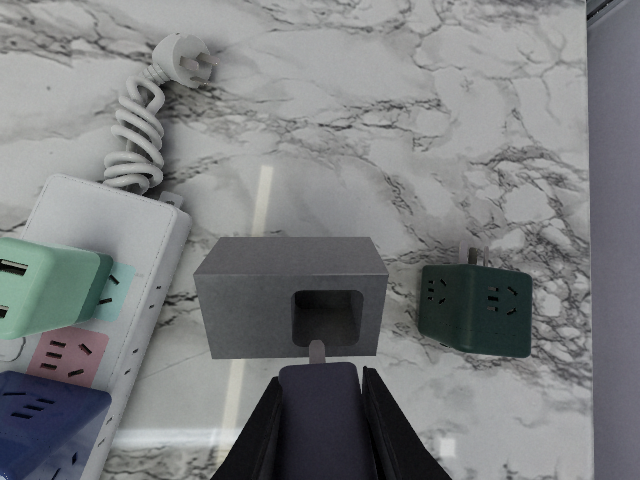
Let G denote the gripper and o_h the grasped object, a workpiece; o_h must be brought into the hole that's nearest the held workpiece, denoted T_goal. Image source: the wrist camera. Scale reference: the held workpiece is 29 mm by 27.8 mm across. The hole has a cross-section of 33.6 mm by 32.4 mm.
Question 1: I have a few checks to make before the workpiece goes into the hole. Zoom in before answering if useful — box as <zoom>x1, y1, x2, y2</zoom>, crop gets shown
<zoom>180, 190, 470, 480</zoom>
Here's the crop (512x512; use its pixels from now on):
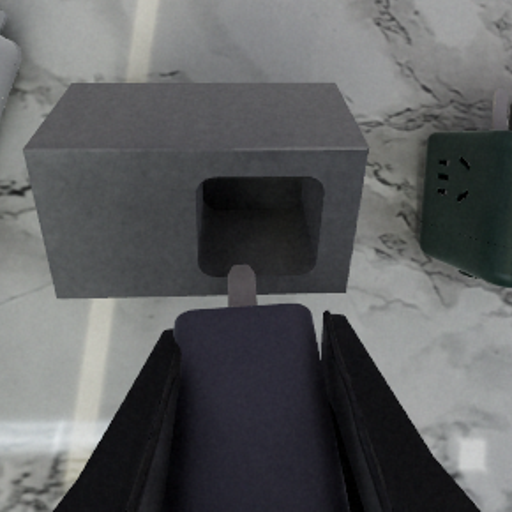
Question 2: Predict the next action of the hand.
Swing the workpiece's rear end 4° closer to the camera, pivoting on its leading end. Twist it 3° clockwise, as seen from its rear end. Shift the workpiece 5.2 mm right and 6.2 mm closer to the camera. Then guide it straight in.
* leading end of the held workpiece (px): (241, 284)
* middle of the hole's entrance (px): (259, 229)
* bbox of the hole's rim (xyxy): [194, 176, 326, 277]
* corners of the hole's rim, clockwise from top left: (194, 177), (326, 176), (315, 275), (198, 277)
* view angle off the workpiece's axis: 52°
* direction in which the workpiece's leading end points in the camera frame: [-0.05, -0.48, 0.87]
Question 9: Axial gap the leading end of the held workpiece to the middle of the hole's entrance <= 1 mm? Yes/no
no
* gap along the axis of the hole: 11.6 mm
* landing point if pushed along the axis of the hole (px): (240, 248)
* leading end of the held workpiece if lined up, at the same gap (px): (262, 263)
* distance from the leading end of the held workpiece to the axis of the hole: 8.1 mm
